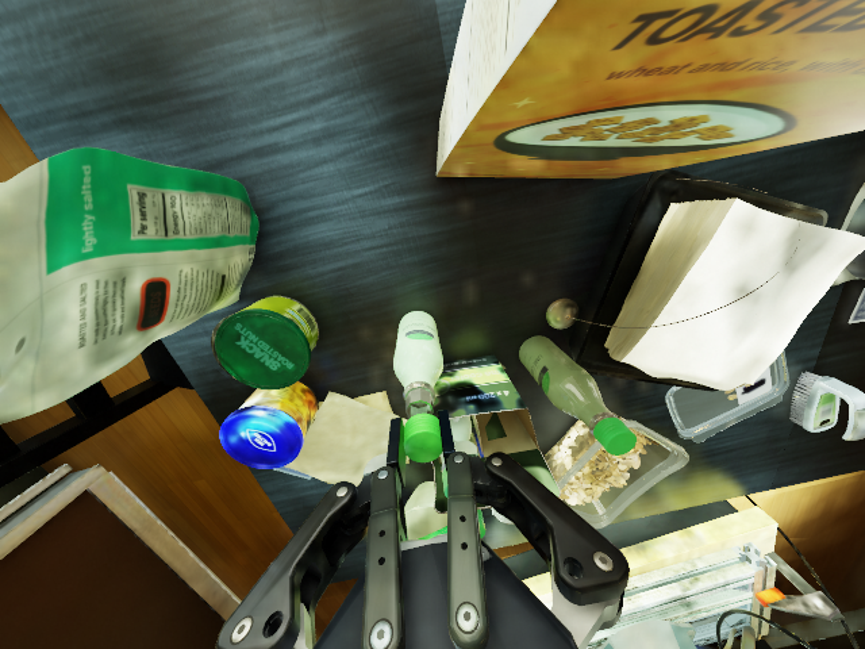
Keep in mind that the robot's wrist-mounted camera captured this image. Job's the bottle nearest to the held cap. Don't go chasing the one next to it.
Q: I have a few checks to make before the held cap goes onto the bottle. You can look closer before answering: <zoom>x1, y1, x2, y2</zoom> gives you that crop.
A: <zoom>340, 360, 480, 500</zoom>
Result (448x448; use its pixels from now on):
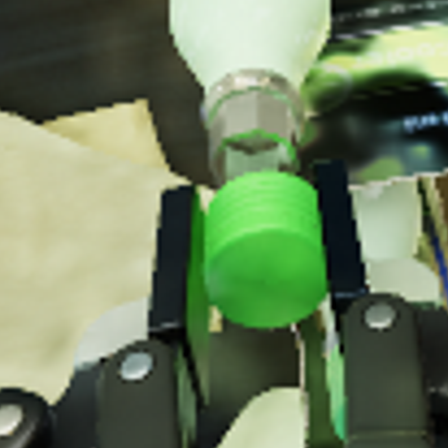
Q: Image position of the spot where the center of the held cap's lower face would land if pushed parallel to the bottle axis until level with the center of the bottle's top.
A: (264, 173)
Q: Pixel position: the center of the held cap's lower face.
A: (265, 216)
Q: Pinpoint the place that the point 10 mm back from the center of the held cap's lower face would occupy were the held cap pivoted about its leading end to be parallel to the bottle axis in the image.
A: (267, 251)
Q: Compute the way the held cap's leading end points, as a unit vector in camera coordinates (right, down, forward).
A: [-0.06, -0.34, 0.94]
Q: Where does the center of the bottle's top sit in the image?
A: (254, 165)
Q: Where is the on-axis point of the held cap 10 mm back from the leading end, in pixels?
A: (267, 250)
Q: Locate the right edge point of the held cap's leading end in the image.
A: (325, 213)
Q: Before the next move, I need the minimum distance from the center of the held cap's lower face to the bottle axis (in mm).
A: 3
